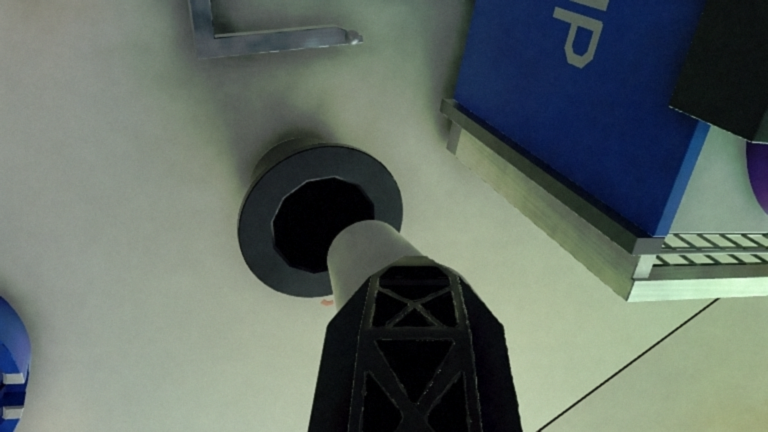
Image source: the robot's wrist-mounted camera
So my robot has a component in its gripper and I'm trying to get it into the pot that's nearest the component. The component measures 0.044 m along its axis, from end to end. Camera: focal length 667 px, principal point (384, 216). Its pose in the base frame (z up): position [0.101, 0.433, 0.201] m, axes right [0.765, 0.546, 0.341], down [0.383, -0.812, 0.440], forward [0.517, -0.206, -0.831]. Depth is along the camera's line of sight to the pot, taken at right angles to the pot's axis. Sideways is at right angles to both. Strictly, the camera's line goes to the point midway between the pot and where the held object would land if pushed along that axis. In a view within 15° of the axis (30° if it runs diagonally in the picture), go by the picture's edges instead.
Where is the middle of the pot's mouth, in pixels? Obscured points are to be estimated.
(324, 226)

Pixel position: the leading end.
(365, 254)

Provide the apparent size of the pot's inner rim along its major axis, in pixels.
104 px

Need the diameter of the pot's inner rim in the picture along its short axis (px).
88 px

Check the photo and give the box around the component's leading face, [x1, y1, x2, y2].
[326, 219, 402, 288]

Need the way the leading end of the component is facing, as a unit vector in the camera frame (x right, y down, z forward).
[-0.30, -0.44, 0.84]

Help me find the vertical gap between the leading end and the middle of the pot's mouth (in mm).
28 mm

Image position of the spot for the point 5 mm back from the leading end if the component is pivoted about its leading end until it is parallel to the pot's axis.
(371, 264)

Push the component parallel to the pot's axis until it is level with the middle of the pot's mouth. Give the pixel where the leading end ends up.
(334, 207)

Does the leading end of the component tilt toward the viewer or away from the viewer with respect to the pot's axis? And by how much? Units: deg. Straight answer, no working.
Away, 1°

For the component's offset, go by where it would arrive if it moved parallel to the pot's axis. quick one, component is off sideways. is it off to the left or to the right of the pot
to the right

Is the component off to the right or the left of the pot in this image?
The right

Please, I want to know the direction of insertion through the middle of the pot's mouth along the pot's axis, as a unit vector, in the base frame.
[0.00, 0.00, -1.00]

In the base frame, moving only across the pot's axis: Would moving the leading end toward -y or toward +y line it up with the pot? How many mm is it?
-y, 6 mm

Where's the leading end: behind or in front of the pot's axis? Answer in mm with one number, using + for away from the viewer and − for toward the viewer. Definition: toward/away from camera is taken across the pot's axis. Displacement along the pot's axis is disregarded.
-4

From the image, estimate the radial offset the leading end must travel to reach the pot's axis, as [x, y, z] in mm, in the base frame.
[0.5, -6.4, 0.0]

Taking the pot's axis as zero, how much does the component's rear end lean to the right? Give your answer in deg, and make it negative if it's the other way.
-2

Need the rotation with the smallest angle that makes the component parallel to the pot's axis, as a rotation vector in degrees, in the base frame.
[-1, 2, 0]
